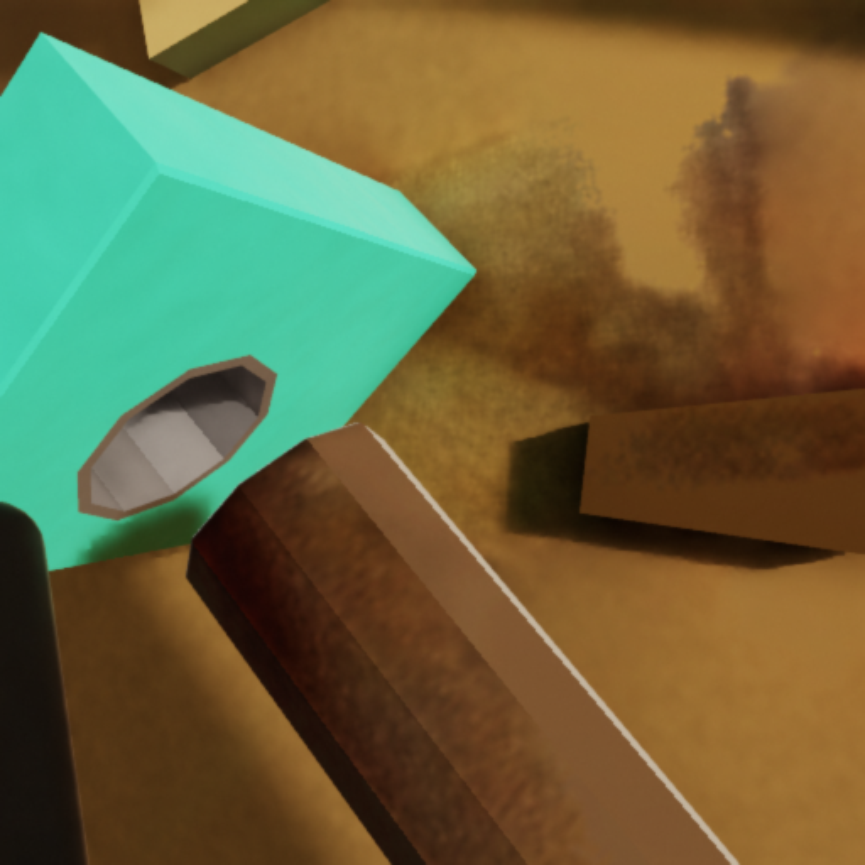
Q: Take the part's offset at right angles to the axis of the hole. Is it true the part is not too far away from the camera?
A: Yes
